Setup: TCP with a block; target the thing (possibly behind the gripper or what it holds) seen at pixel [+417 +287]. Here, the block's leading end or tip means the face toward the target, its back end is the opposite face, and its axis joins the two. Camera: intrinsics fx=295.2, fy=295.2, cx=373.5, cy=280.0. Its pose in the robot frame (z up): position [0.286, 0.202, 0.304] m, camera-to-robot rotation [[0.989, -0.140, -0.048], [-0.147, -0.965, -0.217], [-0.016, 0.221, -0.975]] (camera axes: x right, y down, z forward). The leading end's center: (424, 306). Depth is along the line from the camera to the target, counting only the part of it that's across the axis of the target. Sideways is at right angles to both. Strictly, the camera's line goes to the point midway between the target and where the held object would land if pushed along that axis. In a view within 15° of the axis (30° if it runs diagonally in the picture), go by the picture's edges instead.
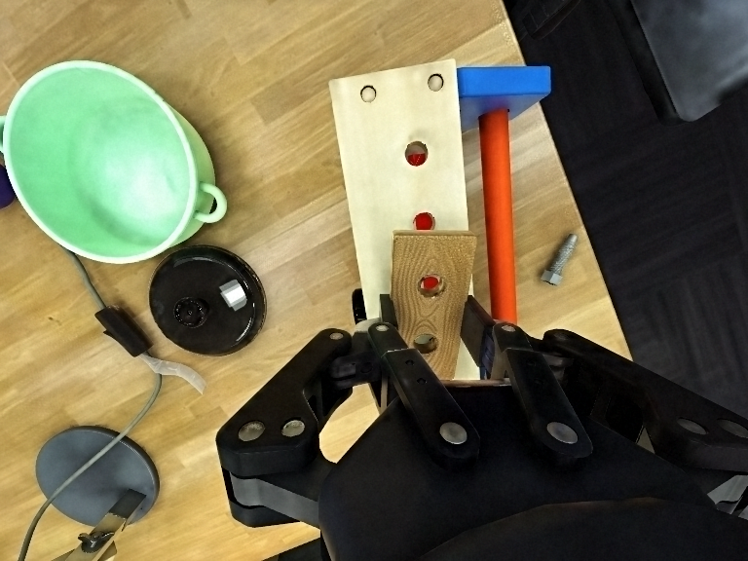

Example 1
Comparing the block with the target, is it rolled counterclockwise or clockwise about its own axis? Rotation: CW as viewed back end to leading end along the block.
Clockwise

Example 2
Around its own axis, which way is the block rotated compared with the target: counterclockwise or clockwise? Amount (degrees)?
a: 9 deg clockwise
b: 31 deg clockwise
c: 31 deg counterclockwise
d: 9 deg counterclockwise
a

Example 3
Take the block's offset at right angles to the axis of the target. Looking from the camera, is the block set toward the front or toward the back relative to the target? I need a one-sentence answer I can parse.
It is set toward the back.

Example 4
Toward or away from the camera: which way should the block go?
Toward the camera

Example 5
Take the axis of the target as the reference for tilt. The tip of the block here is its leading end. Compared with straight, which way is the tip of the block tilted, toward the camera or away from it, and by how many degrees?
Toward the camera, 12°

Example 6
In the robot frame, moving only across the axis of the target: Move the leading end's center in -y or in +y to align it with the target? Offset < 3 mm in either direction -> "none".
+y

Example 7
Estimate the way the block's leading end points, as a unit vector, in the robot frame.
[0.00, 0.21, -0.98]

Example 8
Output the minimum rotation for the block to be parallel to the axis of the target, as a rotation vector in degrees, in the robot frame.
[-12, 0, 0]

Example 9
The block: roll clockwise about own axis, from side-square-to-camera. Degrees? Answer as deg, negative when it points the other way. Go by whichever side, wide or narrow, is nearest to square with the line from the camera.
21

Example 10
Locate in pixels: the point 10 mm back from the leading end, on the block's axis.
(427, 316)

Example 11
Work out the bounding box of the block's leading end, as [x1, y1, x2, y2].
[386, 229, 472, 368]

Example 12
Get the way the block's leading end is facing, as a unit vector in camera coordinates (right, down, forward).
[-0.01, -0.42, 0.91]

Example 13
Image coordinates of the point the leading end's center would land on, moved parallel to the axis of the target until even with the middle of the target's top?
(418, 295)

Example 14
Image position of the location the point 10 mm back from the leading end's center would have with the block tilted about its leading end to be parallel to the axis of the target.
(427, 312)
